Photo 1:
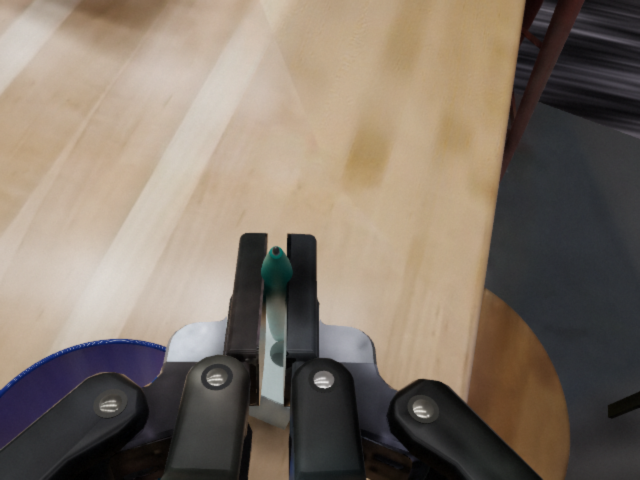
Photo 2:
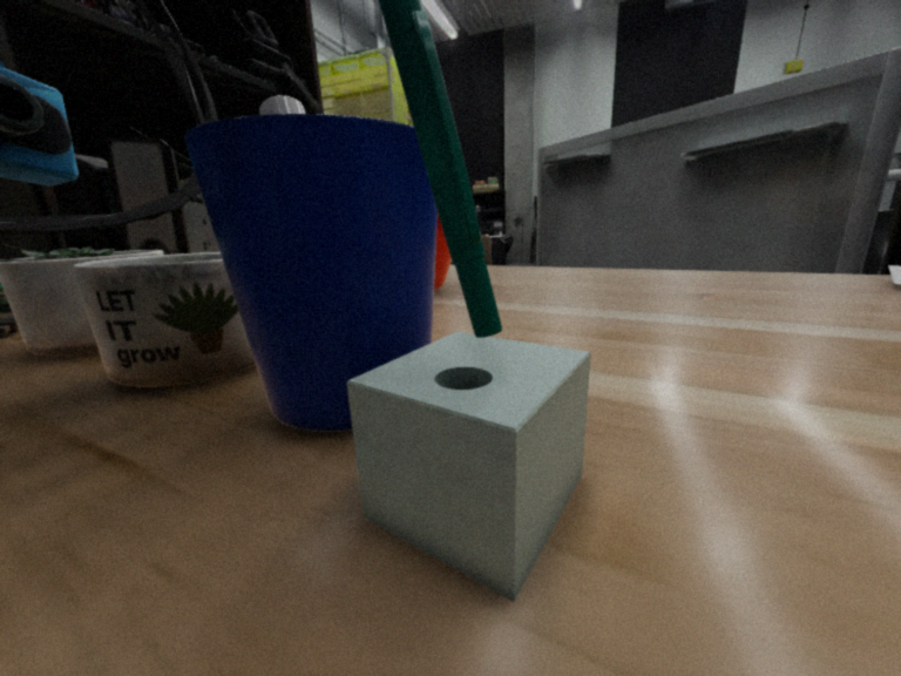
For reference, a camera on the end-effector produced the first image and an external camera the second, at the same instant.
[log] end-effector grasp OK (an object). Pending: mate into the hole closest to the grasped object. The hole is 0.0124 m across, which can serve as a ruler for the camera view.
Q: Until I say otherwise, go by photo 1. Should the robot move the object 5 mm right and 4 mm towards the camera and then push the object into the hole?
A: Not yet. Tilt the object's top 16° away from the camera, pivoting on its leading end. Then make that move, and slide it straight in.
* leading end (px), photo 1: x=279, y=334
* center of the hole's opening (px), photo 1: x=283, y=353
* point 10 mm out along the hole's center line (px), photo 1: x=286, y=345
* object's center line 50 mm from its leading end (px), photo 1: x=278, y=318
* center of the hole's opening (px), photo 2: x=463, y=377
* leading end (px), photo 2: x=489, y=334
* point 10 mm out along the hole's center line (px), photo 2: x=462, y=332
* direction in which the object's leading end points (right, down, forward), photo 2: [0.26, 0.96, 0.12]
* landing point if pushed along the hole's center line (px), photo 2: x=489, y=373
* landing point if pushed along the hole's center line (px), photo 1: x=276, y=342
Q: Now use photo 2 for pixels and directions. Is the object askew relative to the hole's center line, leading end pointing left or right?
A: right
